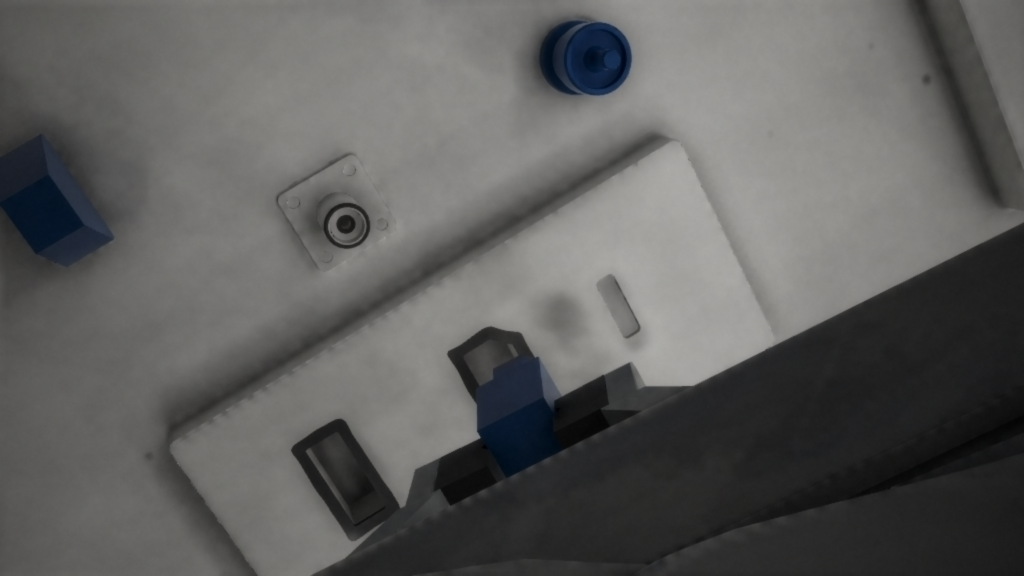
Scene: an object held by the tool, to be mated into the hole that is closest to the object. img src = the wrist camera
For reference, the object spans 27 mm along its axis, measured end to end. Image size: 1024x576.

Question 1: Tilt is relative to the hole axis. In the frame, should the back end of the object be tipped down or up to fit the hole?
up
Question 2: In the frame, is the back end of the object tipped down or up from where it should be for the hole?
down
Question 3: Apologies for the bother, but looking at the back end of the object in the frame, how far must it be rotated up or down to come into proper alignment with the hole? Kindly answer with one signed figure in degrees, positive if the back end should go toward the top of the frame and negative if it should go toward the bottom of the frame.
+6°
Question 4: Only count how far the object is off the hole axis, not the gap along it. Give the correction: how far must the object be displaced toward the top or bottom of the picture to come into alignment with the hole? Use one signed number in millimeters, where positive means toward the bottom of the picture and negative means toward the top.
+3.9 mm
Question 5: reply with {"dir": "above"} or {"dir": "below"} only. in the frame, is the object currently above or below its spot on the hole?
{"dir": "above"}
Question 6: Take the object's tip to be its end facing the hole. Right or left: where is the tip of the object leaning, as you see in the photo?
right
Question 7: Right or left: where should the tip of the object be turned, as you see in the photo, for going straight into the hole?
left
